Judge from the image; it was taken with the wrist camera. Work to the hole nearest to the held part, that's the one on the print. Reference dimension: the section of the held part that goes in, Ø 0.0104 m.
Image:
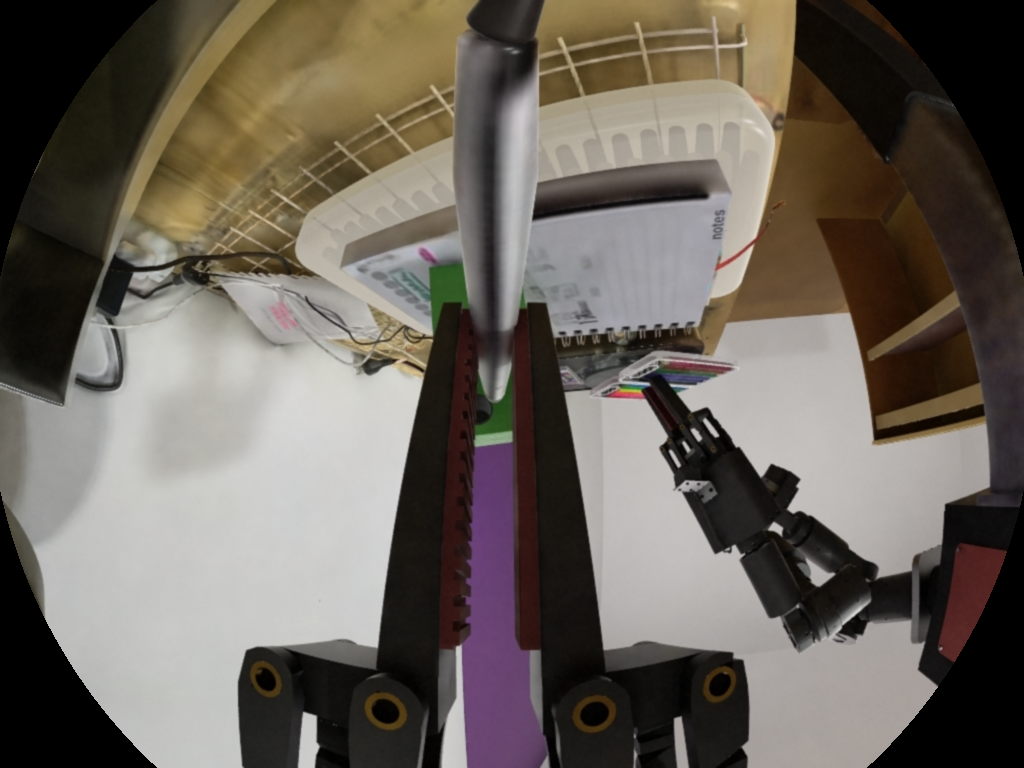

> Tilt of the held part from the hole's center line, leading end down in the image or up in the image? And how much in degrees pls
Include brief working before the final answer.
Leading end at [494, 394]
50 mm back along its center line: [494, 353]
If it were straight, that would be at [496, 356]
The difference has a component of 2.9 px up in the image
At about 3.31 px/mm, that's 2.9 / 3.31 = 0.9 mm
Its tail end leans asin(0.9 / 50) = 1° that way, so its leading end points down in the image
=> down, 1°
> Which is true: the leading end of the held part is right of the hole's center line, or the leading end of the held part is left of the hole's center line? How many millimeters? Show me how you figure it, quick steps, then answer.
Leading end at [494, 394], hole at [476, 409]
Gap along the axis ≈ 14.4 mm
Pushed straight in, it lands at [494, 401]
Its miss has a component of 17.4 px right
Scale that way ≈ 2.19 px/mm
Offset = 17.4 / 2.19 = 7.9 mm
=> right, 7.9 mm
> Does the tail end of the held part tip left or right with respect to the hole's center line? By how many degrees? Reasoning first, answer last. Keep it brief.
Leading end at [494, 394]
50 mm back along its center line: [494, 353]
If it were straight, that would be at [496, 356]
The difference has a component of 2.3 px left
At about 3.5 px/mm, that's 2.3 / 3.5 = 0.7 mm
Its tail end leans asin(0.7 / 50) = 1° that way, so its leading end points right
=> left, 1°
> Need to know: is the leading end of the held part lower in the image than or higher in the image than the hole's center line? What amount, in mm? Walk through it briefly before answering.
Leading end at [494, 394], hole at [476, 409]
Gap along the axis ≈ 14.4 mm
Pushed straight in, it lands at [494, 401]
Its miss has a component of 8.3 px up in the image
Scale that way ≈ 2.15 px/mm
Offset = 8.3 / 2.15 = 3.9 mm
=> higher, 3.9 mm
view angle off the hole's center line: 10°
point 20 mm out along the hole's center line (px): [474, 400]
